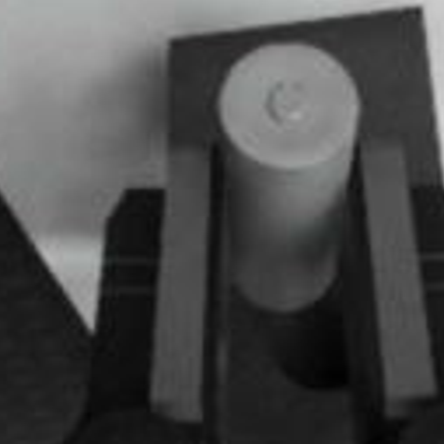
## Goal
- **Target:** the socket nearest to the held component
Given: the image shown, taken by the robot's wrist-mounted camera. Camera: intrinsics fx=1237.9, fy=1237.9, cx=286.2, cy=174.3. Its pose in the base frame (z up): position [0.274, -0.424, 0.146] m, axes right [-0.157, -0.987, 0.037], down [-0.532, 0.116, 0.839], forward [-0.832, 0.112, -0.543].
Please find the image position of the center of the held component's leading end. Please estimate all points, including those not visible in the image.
[282, 262]
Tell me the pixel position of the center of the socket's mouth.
[328, 333]
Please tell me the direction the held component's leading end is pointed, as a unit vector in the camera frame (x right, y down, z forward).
[-0.02, 0.41, 0.91]
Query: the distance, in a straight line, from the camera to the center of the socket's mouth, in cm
18.3 cm
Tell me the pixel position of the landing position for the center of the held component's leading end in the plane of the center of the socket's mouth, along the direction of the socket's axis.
[293, 294]
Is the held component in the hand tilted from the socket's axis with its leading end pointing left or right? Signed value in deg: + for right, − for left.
-7
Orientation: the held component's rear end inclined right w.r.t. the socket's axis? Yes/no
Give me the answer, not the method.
yes
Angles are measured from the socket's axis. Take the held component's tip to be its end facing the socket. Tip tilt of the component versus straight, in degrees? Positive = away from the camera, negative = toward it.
+11°
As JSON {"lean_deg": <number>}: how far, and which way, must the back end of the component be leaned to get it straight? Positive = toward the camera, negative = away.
{"lean_deg": -11}
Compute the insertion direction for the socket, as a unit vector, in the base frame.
[-1.00, 0.00, 0.00]
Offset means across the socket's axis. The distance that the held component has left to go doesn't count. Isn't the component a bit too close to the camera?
No
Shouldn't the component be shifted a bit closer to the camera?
Yes
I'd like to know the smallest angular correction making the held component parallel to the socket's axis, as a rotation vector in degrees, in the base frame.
[0, 9, 9]
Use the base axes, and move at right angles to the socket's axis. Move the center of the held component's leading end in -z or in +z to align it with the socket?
+z
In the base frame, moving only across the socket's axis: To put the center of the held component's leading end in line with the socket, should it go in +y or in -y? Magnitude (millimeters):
-y, 5 mm
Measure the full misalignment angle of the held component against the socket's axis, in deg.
13°
